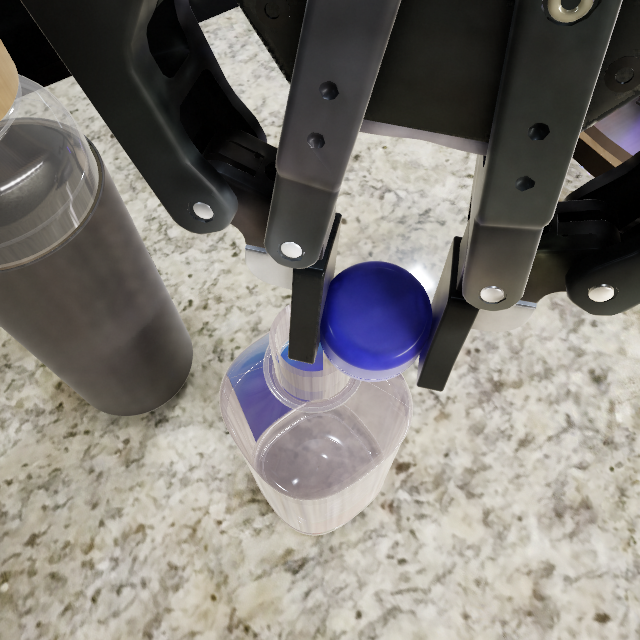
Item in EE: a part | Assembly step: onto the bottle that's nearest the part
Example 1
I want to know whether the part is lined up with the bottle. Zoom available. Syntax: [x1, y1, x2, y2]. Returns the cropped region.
[210, 170, 550, 510]
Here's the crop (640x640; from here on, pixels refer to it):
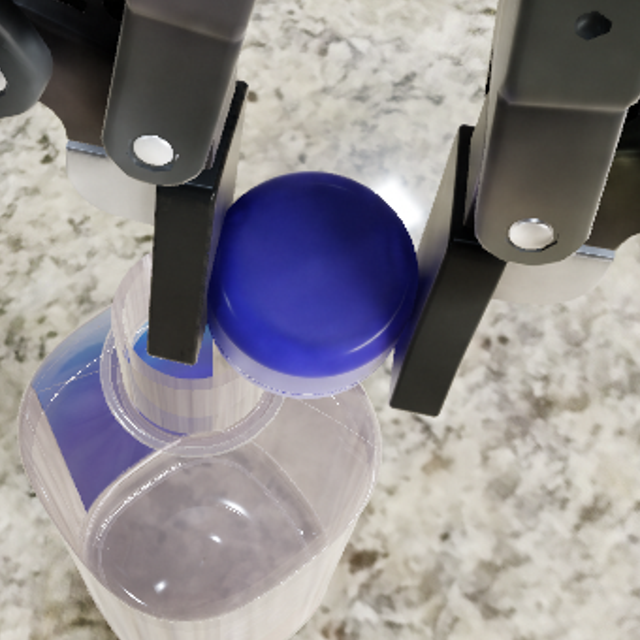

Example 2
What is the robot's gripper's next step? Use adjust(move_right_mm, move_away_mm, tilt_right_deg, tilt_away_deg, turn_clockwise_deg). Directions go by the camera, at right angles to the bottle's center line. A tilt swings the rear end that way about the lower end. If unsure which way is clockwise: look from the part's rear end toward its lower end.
adjust(-16.7, -1.4, 0, 13, 0)

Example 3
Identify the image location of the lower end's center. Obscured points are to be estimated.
(304, 299)

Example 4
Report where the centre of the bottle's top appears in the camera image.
(193, 313)

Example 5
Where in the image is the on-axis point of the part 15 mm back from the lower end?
(310, 275)

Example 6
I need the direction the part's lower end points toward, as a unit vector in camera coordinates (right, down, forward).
[0.03, 0.24, 0.97]

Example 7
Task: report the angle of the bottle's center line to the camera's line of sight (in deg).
24.9°

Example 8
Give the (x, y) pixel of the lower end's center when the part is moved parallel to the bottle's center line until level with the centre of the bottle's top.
(302, 311)
